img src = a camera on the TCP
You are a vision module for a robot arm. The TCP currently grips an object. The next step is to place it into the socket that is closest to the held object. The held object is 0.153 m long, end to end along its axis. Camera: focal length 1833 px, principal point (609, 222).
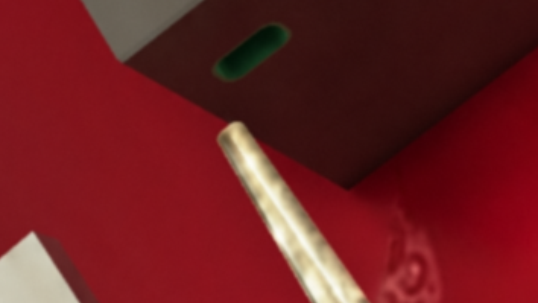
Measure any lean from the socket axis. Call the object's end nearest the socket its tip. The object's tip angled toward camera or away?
away
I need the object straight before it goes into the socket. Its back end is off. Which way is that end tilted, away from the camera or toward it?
Toward the camera.
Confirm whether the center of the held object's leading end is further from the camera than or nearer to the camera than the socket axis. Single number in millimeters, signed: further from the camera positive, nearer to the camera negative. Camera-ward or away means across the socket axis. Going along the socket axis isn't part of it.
-3.1
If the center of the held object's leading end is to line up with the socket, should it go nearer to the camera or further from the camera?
further
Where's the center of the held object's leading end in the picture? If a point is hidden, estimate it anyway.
(228, 129)
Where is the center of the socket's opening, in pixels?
(252, 52)
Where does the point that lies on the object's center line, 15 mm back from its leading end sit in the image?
(296, 235)
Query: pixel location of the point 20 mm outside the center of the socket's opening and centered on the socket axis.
(345, 198)
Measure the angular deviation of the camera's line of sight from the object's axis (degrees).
55.5 deg
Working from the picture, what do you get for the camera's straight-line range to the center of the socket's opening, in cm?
19.8 cm
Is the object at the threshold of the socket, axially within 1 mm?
no
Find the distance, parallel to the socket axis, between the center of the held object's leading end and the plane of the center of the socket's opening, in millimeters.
8.0 mm
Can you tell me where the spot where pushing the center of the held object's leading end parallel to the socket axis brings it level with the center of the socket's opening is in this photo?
(192, 70)
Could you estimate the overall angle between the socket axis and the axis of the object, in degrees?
6.9 deg
